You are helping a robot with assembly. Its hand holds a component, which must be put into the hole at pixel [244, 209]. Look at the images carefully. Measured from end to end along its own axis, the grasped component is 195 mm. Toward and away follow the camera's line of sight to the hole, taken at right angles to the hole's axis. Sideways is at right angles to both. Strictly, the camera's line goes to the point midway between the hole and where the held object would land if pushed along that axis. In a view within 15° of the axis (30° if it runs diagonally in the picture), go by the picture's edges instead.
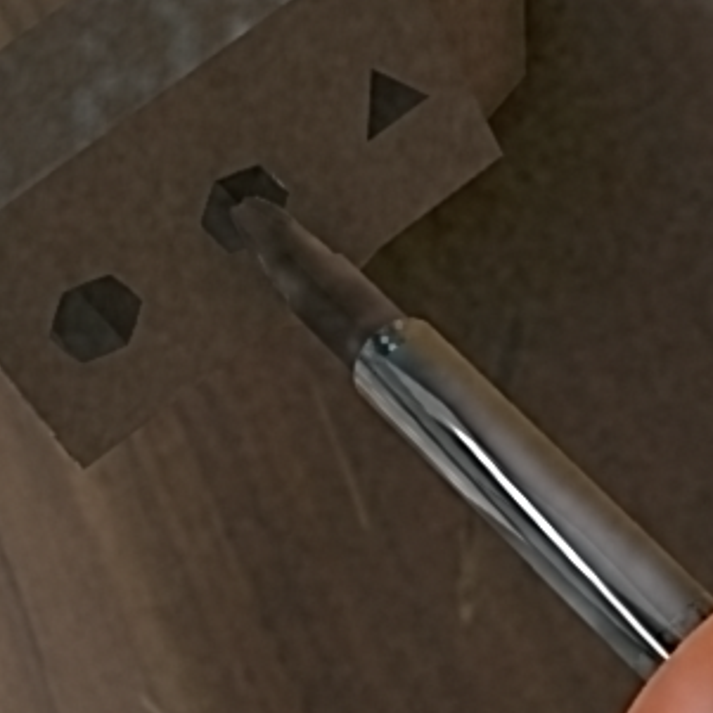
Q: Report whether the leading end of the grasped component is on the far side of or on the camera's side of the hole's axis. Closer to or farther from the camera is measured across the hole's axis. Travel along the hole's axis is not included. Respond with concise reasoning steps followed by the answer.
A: Leading end at [242, 209], hole at [244, 209]
Gap along the axis ≈ 8.1 mm
Pushed straight in, it lands at [200, 169]
Its miss has a component of 59.8 px towards the camera
Scale that way ≈ 8.9 px/mm
Offset = 59.8 / 8.9 = 6.7 mm
Answer: camera's side

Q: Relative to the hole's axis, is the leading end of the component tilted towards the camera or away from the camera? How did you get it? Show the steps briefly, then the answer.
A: Leading end at [242, 209]
50 mm back along its center line: [571, 531]
If it were straight, that would be at [542, 497]
The difference has a component of 47.4 px away from the camera
At about 8.39 px/mm, that's 47.4 / 8.39 = 5.6 mm
Its back end leans asin(5.6 / 50) = 6° that way, so its leading end points towards the camera
Answer: towards

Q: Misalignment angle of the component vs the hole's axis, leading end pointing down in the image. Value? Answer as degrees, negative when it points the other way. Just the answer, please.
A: 0
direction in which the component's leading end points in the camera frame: [-0.64, -0.61, 0.46]
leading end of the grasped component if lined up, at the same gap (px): [286, 249]
